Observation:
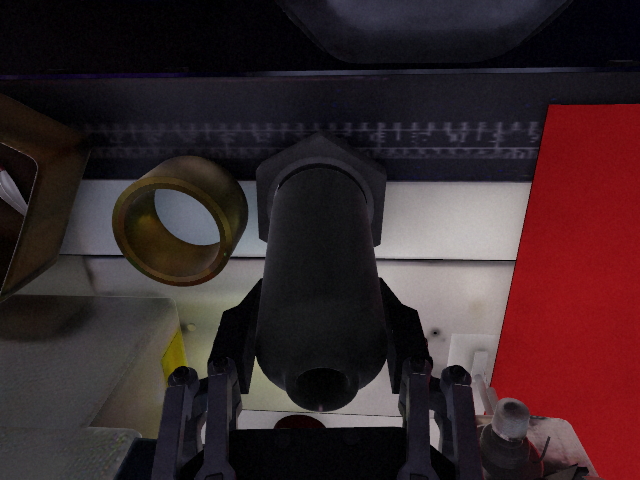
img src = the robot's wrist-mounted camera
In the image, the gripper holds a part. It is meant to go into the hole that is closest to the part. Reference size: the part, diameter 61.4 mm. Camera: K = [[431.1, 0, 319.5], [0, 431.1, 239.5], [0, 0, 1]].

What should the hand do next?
Swing the part's tail end 5° left and 3° towards the camera, pivoting on its leading end. Then slide it straight in.
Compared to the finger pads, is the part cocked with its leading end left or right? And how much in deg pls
1° left
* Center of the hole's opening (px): (319, 209)
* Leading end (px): (319, 211)
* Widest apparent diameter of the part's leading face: 94 px
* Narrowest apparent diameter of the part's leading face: 84 px
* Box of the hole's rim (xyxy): [273, 163, 367, 250]
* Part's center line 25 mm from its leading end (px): (319, 230)
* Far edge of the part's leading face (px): (311, 251)
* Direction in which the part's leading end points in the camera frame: [-0.01, -0.50, 0.87]
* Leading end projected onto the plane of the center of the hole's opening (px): (320, 209)
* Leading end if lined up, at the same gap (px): (319, 211)
